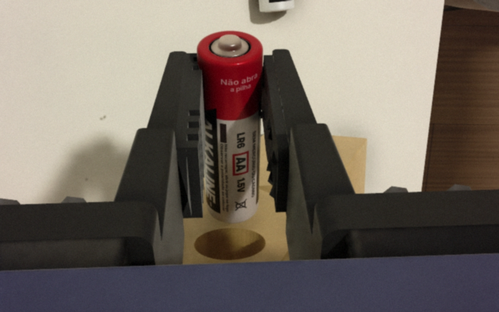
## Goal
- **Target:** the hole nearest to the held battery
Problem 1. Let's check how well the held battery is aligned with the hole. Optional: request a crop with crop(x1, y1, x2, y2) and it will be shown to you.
crop(80, 42, 350, 312)
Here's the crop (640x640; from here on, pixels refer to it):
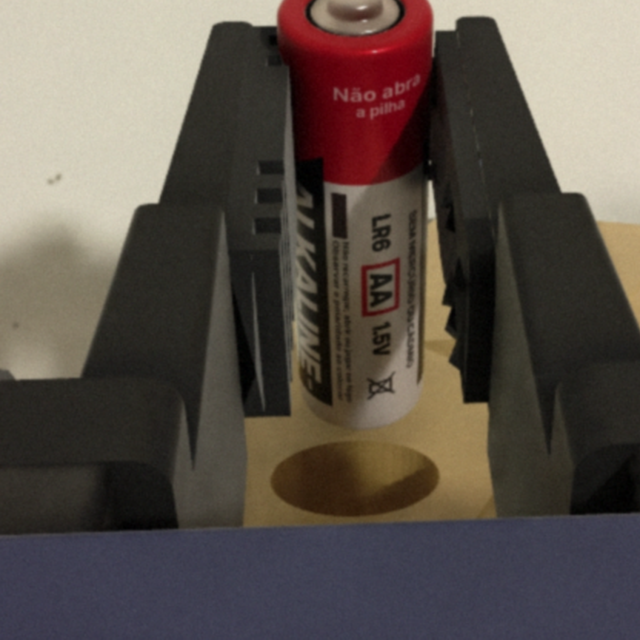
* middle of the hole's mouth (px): (355, 476)
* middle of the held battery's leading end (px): (361, 387)
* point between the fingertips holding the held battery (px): (356, 96)
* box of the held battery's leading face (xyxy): [299, 343, 422, 434]
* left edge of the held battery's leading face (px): (299, 389)
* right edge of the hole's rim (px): (439, 473)
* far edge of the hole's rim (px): (354, 440)
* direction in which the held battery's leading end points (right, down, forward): [-0.01, 0.75, 0.67]
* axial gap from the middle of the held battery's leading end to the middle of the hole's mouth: 0.53 cm
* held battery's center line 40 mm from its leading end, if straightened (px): (352, 32)
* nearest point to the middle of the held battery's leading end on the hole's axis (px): (353, 430)
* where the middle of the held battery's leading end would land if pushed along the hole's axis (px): (362, 430)
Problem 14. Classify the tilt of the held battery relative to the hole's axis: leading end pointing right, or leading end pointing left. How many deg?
left, 0.2 degrees
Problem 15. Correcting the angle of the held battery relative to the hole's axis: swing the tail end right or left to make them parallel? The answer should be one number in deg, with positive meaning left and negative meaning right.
0.2
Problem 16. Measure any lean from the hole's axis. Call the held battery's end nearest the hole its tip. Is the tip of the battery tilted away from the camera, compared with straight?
Yes
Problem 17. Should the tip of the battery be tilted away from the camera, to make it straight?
No
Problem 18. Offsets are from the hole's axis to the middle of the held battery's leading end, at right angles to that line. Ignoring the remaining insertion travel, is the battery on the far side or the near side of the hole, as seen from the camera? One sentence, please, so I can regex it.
It is on the far side.
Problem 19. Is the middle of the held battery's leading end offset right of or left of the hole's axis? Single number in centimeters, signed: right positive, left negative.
0.09
